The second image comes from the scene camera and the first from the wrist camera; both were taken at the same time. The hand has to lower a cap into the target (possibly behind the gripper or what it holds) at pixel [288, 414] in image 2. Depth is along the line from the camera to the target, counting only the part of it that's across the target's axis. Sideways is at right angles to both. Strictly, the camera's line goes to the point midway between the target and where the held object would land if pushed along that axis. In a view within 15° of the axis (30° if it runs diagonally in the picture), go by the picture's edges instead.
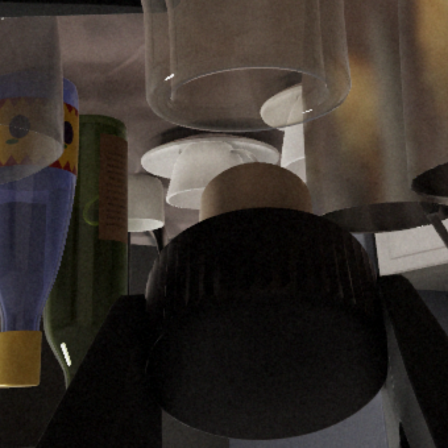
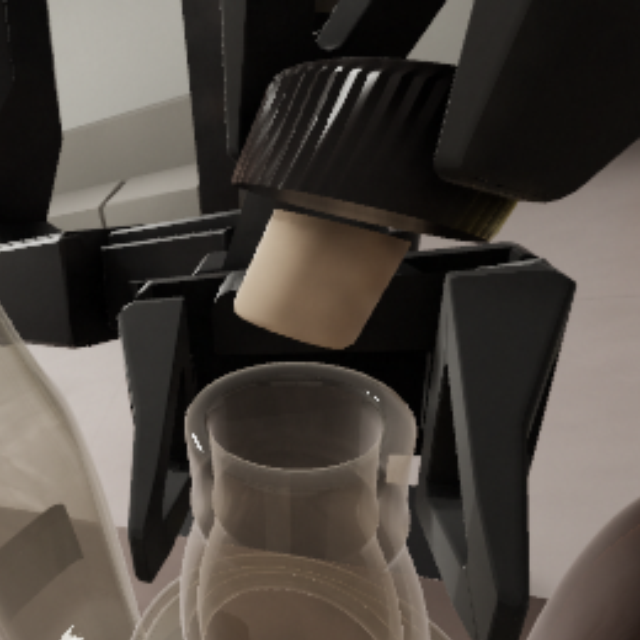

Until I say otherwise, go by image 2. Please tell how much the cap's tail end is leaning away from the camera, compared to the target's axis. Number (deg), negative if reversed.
20

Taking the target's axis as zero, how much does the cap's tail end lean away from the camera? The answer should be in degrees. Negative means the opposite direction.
20
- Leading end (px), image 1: (255, 199)
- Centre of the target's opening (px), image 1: (249, 99)
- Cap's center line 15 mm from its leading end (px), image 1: (261, 286)
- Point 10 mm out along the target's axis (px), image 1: (253, 165)
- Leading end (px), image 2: (287, 327)
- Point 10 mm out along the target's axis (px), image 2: (287, 359)
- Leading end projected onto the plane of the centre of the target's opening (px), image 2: (288, 414)
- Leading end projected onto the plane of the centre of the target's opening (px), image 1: (248, 99)
